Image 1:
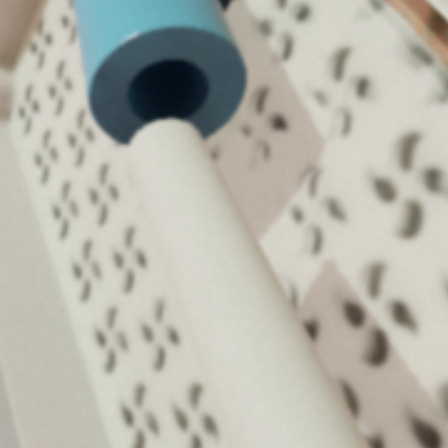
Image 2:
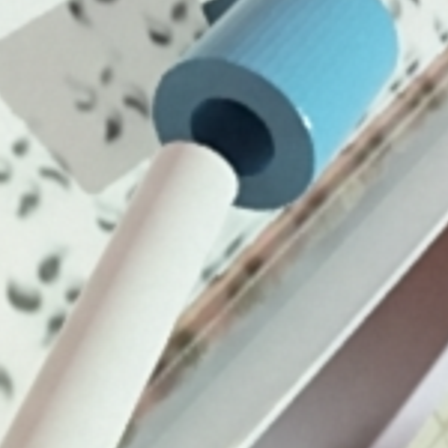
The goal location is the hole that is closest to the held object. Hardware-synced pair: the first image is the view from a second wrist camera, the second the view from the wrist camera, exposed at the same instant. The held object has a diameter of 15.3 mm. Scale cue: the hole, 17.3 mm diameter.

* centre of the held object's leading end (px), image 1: (165, 153)
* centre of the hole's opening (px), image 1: (168, 92)
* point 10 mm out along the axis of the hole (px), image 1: (176, 123)
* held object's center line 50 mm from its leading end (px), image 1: (252, 346)
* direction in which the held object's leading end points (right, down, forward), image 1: [-0.15, -0.49, 0.86]
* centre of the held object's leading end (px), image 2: (194, 175)
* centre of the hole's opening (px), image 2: (231, 137)
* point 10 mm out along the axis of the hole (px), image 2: (208, 164)
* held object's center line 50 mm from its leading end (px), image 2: (82, 397)
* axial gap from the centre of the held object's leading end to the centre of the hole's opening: 17.9 mm
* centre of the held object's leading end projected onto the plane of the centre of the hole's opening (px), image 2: (238, 124)
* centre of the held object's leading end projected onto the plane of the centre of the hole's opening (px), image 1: (150, 95)

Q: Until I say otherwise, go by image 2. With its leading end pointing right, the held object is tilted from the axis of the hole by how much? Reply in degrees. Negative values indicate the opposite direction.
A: -10

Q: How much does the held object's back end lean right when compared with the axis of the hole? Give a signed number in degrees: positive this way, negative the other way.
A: 10

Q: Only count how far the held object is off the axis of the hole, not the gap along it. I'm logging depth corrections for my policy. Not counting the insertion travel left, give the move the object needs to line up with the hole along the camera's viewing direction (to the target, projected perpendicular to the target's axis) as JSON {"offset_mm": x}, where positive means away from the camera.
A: {"offset_mm": 3.6}

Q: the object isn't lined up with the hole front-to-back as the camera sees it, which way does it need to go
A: back, away from the camera

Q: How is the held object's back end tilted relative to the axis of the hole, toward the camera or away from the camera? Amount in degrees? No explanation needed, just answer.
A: away, 3°
